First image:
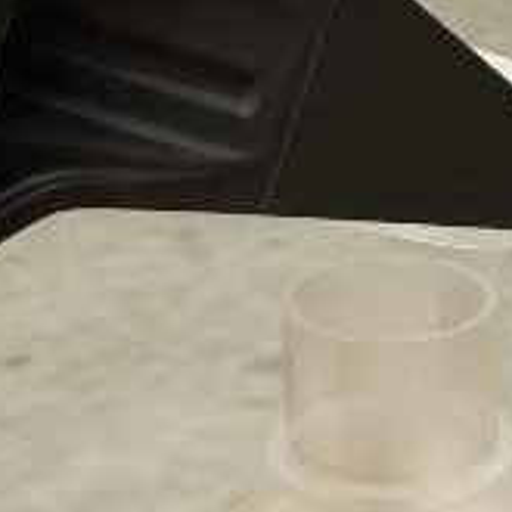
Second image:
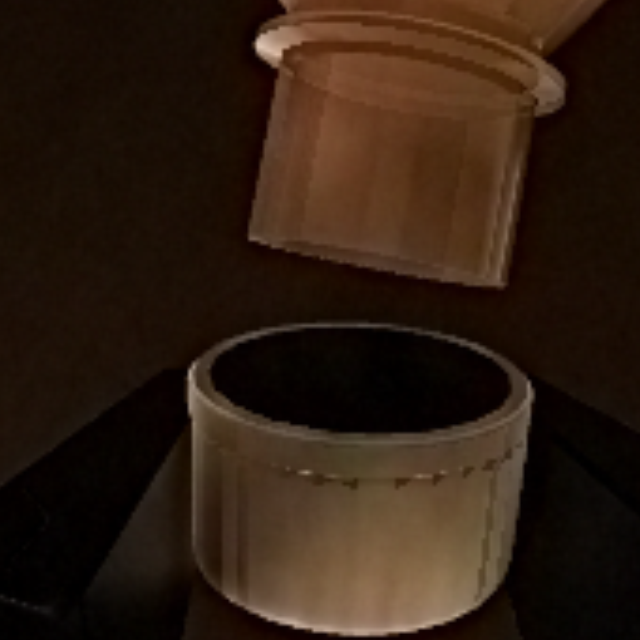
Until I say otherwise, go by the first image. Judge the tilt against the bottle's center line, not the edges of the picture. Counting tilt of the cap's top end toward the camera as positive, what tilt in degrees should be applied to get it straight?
14°
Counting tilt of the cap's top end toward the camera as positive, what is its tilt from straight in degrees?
-14°
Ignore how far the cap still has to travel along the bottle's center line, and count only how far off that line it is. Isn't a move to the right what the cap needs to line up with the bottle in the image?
Yes
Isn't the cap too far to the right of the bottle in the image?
No
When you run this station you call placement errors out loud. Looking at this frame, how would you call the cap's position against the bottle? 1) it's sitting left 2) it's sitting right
1
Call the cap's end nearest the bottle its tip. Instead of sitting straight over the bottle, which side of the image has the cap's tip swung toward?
Left
